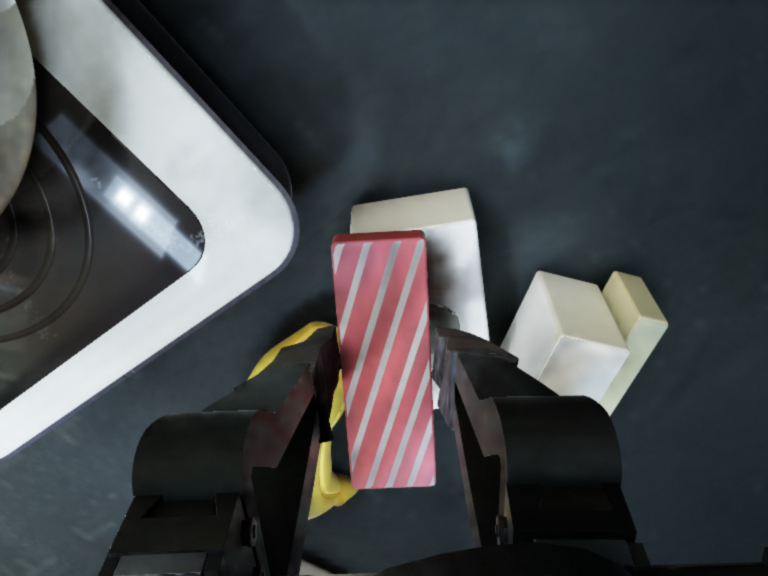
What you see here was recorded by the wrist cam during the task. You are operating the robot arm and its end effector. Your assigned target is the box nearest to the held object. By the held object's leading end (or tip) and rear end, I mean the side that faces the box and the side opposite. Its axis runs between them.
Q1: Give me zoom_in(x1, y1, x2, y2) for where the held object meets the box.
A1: zoom_in(220, 130, 600, 510)
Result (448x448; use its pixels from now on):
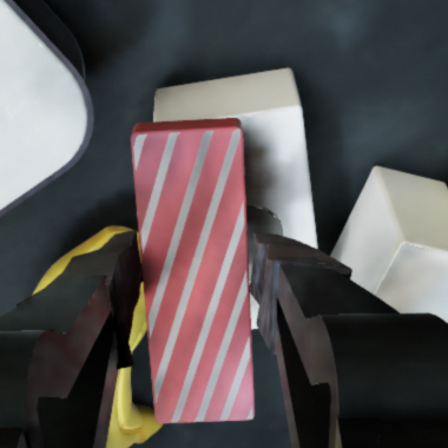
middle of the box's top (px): [247, 236]
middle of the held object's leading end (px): [196, 269]
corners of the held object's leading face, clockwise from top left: [133, 122], [241, 116], [253, 399], [157, 403]
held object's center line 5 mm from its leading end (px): [196, 277]
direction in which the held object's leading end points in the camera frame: [0.02, -0.31, 0.95]
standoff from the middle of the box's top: 12.5 mm
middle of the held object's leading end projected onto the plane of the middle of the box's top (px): [196, 237]
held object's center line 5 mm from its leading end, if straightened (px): [197, 282]
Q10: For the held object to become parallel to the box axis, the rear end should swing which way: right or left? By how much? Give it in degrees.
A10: 0°
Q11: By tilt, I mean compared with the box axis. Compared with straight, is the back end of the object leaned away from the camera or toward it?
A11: Toward the camera
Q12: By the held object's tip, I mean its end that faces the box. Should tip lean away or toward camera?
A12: toward
